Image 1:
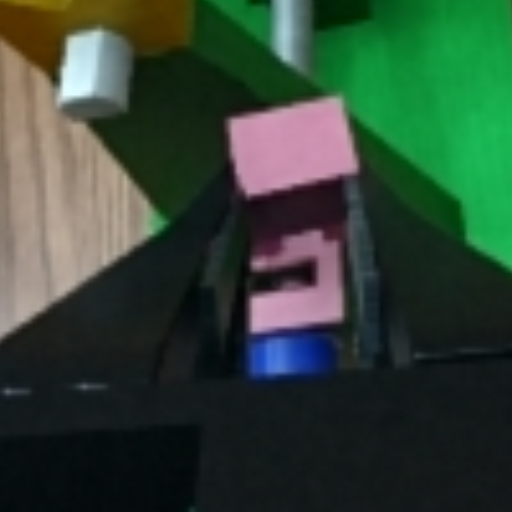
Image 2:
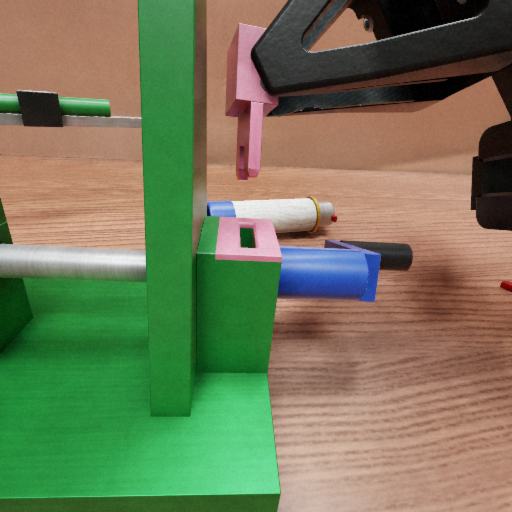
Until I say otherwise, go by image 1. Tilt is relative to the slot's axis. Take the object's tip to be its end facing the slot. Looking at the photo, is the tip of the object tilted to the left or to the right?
To the left.
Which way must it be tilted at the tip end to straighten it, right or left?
right
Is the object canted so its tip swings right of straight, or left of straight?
Left
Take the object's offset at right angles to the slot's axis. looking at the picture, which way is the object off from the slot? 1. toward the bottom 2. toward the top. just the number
2
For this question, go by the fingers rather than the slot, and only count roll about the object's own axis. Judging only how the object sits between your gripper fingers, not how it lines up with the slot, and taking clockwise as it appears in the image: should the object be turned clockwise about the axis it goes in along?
Yes
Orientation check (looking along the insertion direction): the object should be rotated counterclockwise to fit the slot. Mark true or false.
False
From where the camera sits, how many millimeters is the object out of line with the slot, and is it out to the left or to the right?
13.2 mm, to the right
